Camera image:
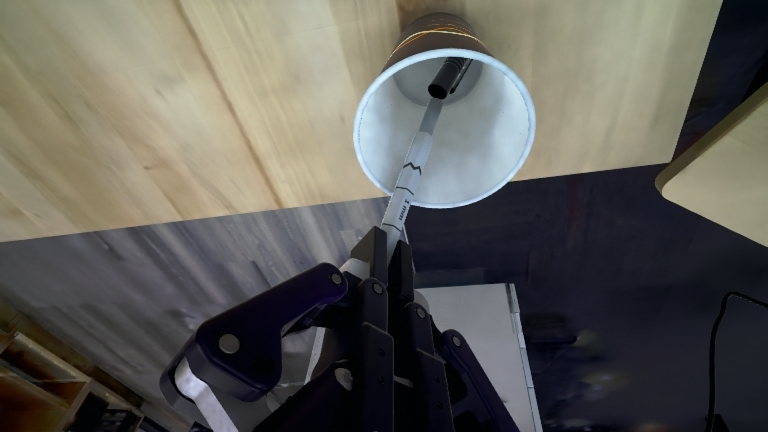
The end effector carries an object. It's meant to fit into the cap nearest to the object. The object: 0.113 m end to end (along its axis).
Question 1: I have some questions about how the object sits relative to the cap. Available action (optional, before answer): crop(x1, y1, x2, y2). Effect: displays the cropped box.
crop(390, 80, 490, 180)
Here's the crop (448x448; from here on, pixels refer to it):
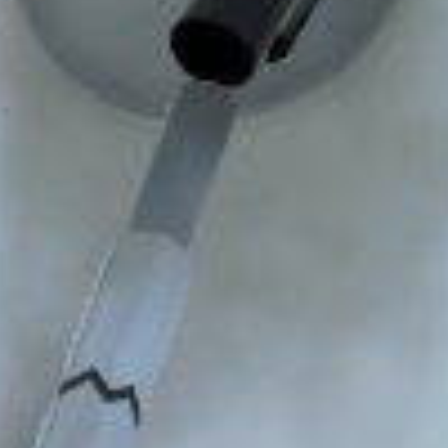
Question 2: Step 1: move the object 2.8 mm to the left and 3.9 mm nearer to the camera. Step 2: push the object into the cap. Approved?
No. Swing the object's rear end 8° to the left and 4° further from the camera, pivoting on its leading end. Then make that move, and push it straight in.
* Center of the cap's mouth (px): (211, 53)
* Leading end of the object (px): (205, 105)
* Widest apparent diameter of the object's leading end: 67 px
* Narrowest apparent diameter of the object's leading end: 48 px
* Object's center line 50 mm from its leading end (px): (96, 406)
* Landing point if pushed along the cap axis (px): (219, 82)
